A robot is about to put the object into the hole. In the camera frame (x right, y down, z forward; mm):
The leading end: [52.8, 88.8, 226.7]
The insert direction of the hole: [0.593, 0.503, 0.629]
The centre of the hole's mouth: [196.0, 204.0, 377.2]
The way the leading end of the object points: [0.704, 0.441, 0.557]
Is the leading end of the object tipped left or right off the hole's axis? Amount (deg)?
Right, 8 degrees

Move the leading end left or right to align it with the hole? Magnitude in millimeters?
Right, 3.0 mm

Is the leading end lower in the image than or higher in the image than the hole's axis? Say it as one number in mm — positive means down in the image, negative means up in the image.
4.1
